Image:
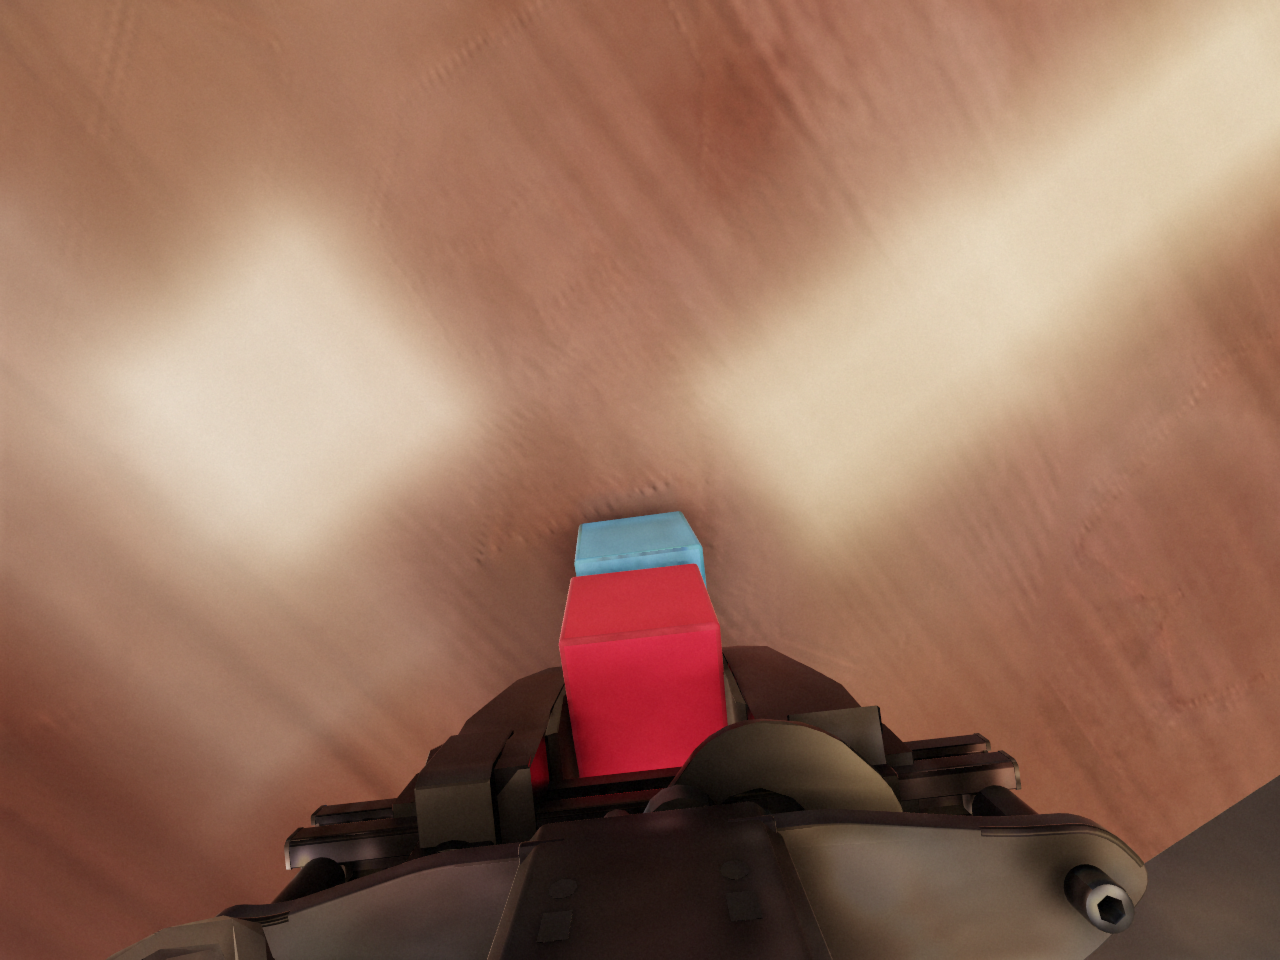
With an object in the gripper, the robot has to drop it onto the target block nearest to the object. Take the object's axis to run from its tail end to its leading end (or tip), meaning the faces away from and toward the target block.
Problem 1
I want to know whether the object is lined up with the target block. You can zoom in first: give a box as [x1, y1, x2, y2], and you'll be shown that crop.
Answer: [410, 470, 900, 960]
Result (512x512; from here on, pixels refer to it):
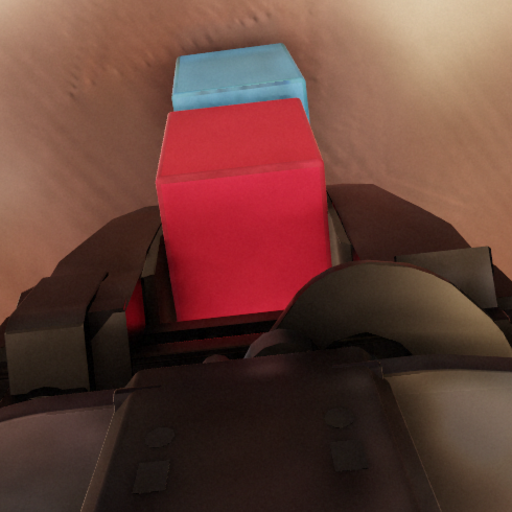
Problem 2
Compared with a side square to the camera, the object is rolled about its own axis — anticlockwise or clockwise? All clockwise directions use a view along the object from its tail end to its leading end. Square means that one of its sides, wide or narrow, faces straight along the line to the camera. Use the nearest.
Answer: anticlockwise
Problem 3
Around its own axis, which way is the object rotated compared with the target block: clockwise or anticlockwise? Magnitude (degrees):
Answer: clockwise, 1.1 degrees
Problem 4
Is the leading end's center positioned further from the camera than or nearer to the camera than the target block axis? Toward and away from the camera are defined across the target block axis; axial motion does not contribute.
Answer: further
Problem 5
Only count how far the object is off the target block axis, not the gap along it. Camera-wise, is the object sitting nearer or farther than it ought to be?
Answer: farther
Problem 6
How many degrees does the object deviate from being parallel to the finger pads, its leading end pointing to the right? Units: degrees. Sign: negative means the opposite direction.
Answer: -0.5
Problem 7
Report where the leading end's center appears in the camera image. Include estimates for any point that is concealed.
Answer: x=249, y=230
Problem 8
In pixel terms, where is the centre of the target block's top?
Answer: x=255, y=211
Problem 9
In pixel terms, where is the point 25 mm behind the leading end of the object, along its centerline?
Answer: x=255, y=309
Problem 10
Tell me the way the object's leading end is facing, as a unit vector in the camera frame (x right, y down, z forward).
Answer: [-0.03, -0.24, 0.97]
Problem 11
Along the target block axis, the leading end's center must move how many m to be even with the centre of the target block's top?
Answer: 0.0015 m
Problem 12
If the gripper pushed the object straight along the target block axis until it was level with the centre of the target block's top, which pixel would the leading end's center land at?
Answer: x=248, y=226
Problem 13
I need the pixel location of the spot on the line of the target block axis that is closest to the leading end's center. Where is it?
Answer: x=255, y=215
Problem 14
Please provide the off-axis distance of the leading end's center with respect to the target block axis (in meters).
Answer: 0.0040 m
